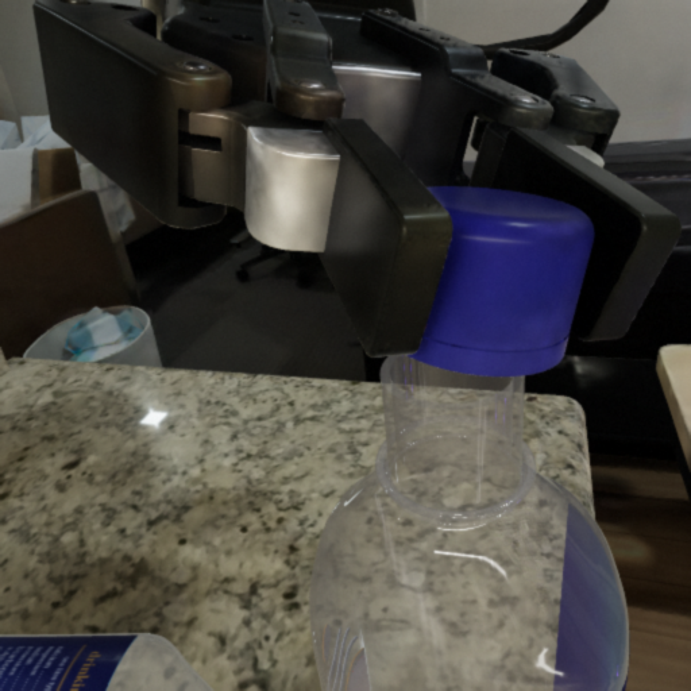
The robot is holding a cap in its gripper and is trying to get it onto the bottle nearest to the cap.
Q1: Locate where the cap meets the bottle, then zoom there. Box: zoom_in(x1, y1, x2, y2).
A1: zoom_in(290, 160, 680, 550)
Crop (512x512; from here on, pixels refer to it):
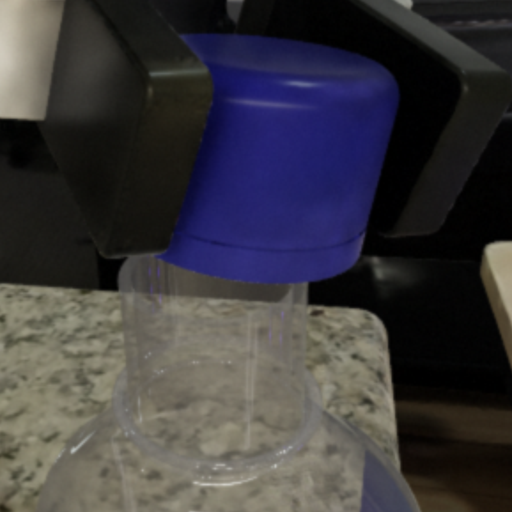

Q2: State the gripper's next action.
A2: Swing the cap's top 9° left and 5° closer to the camera, pivoting on its bottom. Shift the cap 0.0032 m left and 0.0029 m farther from the camera. Then push it straight on.

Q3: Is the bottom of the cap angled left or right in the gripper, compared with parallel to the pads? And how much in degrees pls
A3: 0°
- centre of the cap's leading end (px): (235, 230)
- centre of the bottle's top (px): (211, 274)
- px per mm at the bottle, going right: 7.5
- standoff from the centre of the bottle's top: 0.0082 m
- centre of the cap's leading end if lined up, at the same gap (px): (209, 220)
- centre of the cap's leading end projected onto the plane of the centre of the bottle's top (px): (235, 285)
